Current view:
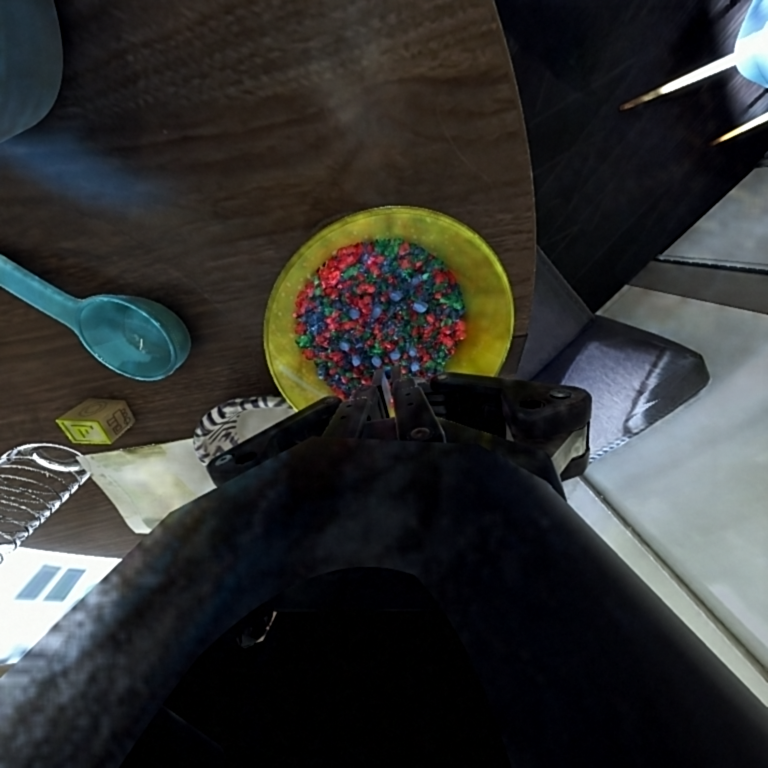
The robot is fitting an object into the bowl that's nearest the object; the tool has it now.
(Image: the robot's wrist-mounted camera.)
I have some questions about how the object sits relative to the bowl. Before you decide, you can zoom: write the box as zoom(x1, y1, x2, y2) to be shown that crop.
zoom(90, 110, 530, 550)
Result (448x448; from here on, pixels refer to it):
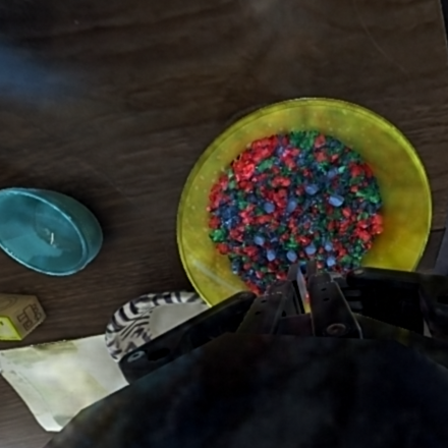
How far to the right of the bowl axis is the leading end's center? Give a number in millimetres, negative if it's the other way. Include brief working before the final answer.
Leading end at (304, 266), bowl at (311, 254)
Gap along the axis ≈ 8.7 mm
Pushed straight in, it lands at (302, 259)
Its miss has a component of 10.2 px to the left
Scale that way ≈ 1.4 px/mm
Offset = 10.2 / 1.4 = 7.3 mm
So: -7.3
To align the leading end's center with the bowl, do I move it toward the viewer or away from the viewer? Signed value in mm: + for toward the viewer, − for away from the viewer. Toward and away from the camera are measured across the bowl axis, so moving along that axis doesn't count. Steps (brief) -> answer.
Leading end at (304, 266), bowl at (311, 254)
Gap along the axis ≈ 8.7 mm
Pushed straight in, it lands at (302, 259)
Its miss has a component of 1.9 px away from the viewer
Scale that way ≈ 1.2 px/mm
Offset = 1.9 / 1.2 = 1.6 mm
So: 1.6
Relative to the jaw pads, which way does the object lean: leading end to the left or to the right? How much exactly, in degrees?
Hard to tell from this view: somewhere between 15 degrees left and 19 degrees right. A closer look or another angle would help.
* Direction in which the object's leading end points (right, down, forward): [-0.07, -0.68, 0.73]
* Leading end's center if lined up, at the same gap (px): (313, 260)
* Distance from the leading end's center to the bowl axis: 7.4 mm
